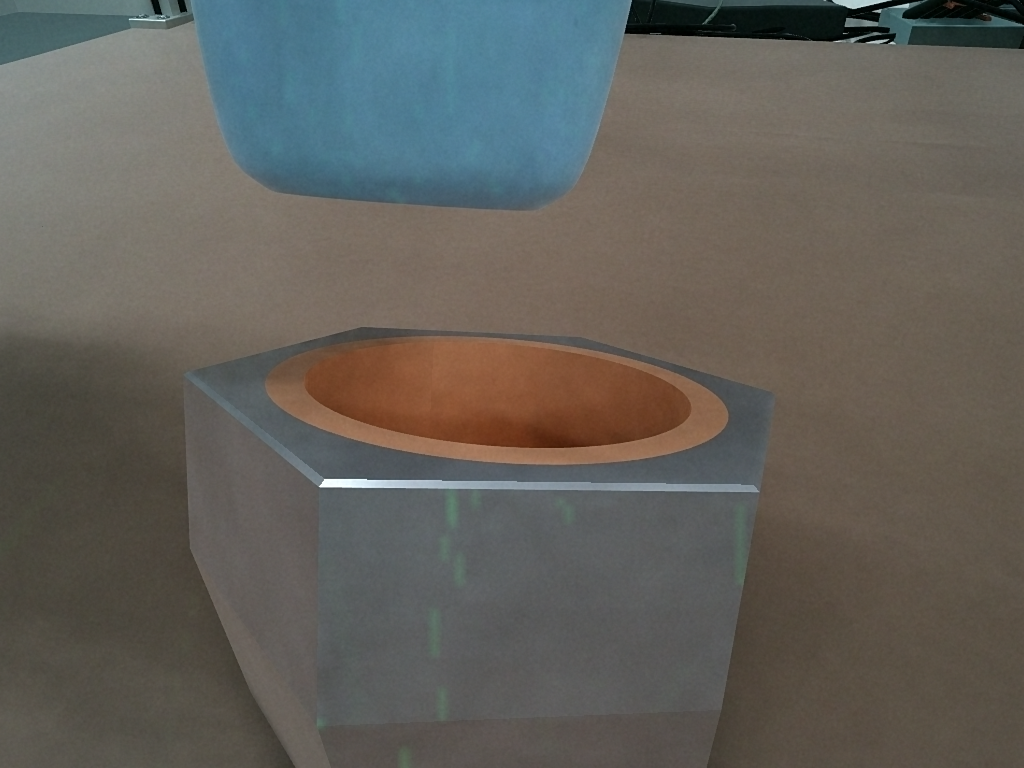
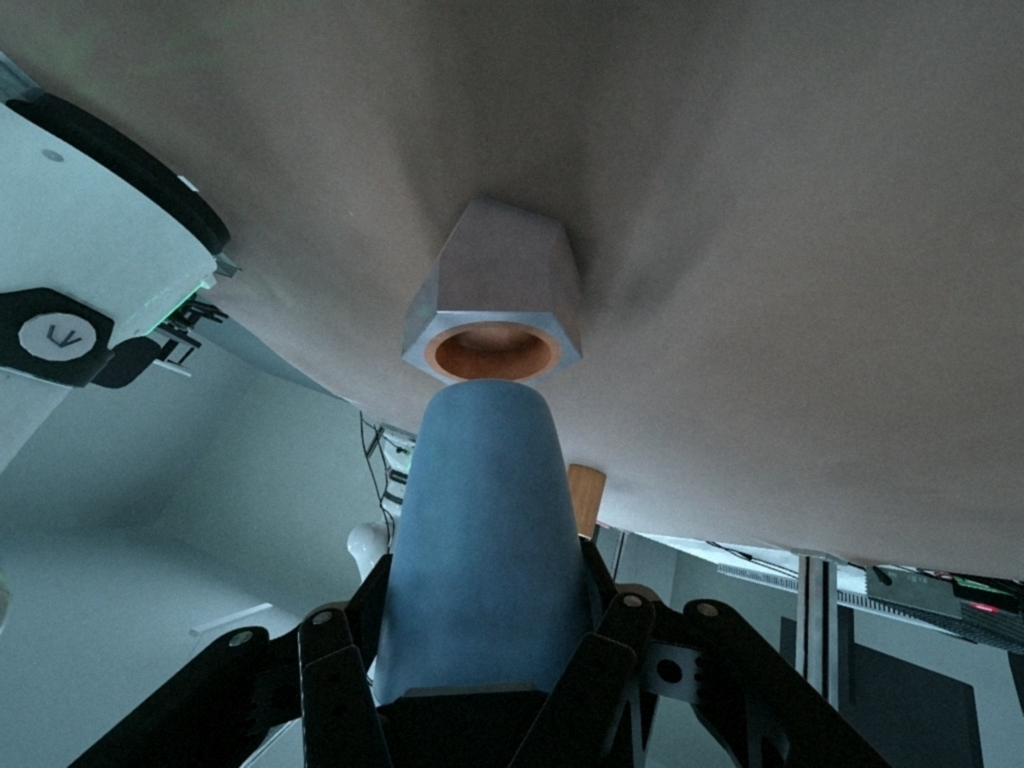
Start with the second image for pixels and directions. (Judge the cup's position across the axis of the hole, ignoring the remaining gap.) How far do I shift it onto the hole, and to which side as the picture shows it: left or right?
3.3 mm to the right
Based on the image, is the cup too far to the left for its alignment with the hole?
Yes
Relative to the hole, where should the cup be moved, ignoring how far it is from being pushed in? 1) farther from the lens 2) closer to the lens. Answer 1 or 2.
1
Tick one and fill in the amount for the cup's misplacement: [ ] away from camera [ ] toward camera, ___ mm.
Toward camera, 17.4 mm
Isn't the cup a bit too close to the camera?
Yes
